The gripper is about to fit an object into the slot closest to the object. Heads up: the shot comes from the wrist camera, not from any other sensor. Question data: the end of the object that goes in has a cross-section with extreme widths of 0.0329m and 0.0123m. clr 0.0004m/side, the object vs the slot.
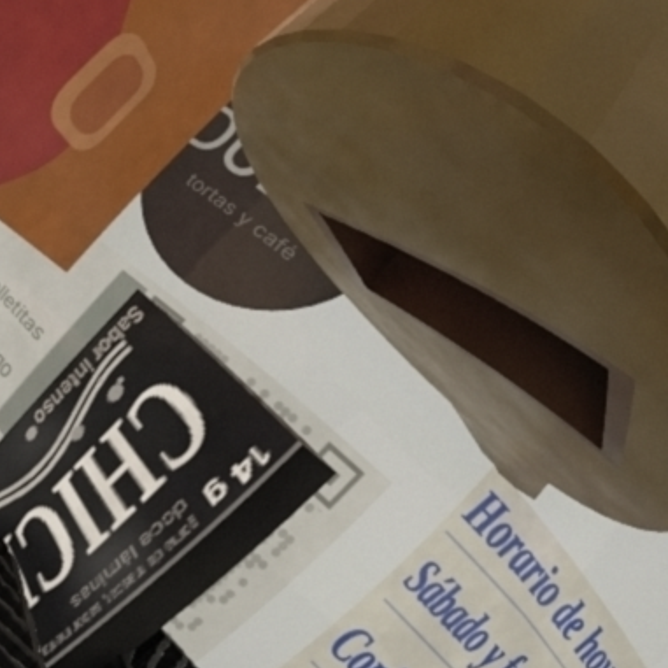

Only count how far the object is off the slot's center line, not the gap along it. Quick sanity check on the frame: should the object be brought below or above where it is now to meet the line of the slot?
Below
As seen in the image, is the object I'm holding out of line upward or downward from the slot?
upward
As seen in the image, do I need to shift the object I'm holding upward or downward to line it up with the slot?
downward
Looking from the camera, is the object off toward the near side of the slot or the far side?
Far side
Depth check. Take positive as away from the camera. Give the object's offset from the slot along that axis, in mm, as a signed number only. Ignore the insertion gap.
+17.6
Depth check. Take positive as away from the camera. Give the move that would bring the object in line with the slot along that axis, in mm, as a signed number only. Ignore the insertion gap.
-17.6
